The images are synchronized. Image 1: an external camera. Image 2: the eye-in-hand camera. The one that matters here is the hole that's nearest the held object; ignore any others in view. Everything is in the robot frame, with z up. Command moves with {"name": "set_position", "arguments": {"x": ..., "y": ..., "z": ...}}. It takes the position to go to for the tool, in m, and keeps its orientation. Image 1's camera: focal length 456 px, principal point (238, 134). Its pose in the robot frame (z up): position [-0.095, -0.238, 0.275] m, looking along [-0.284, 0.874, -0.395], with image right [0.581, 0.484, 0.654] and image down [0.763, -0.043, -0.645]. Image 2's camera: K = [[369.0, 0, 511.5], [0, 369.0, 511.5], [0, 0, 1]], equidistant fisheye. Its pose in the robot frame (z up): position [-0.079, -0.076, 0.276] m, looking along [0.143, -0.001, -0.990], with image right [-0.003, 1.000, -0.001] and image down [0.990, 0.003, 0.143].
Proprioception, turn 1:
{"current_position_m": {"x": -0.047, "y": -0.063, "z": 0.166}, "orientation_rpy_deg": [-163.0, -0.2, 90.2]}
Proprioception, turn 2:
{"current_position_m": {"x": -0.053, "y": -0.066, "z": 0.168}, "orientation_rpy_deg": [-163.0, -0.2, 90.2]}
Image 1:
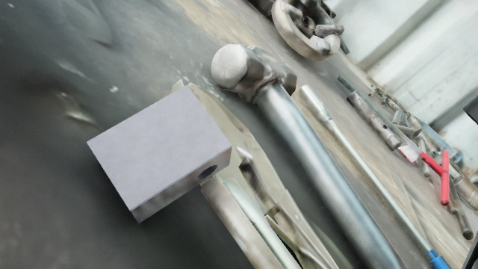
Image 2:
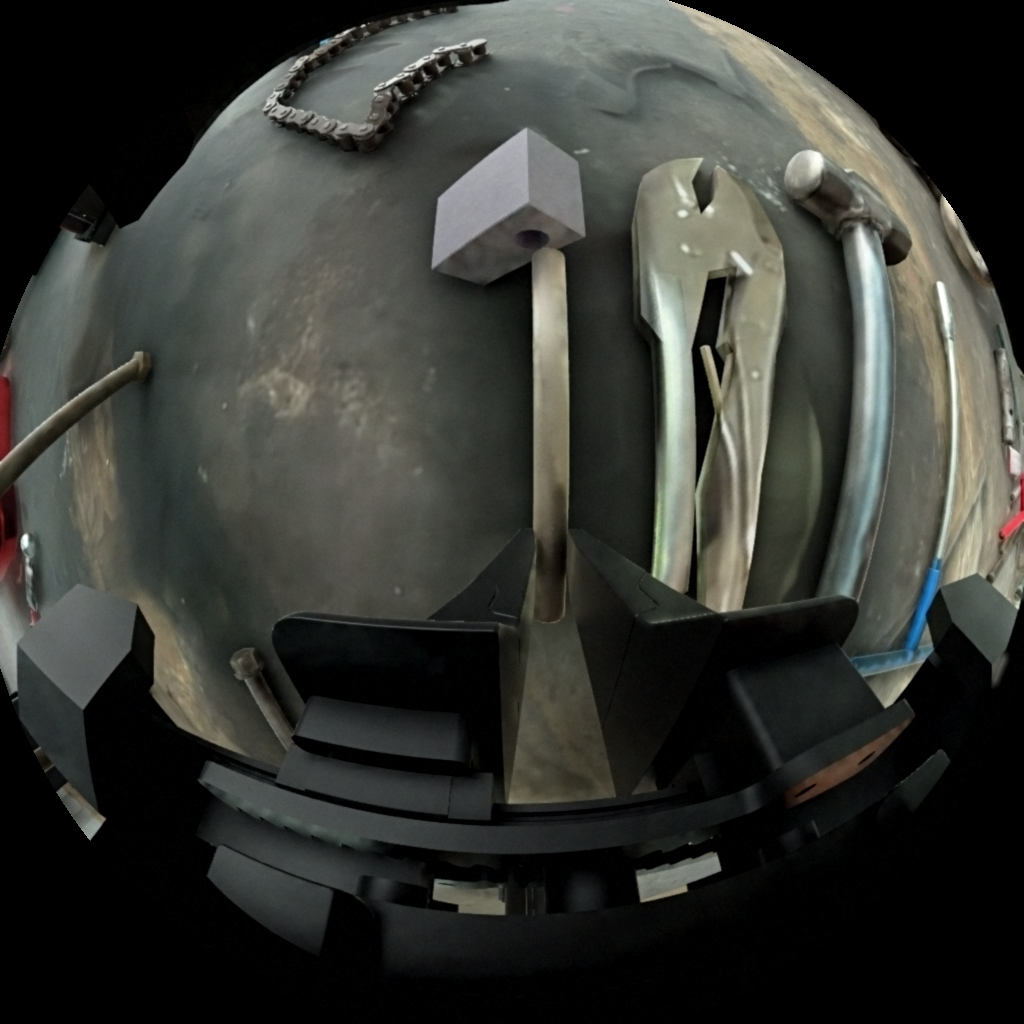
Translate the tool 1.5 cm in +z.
{"name": "set_position", "arguments": {"x": -0.053, "y": -0.066, "z": 0.183}}

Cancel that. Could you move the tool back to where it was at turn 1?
{"name": "set_position", "arguments": {"x": -0.047, "y": -0.063, "z": 0.166}}

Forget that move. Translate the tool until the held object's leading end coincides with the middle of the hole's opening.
{"name": "set_position", "arguments": {"x": -0.055, "y": -0.071, "z": 0.174}}

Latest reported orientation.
[-163.0, -0.2, 90.2]
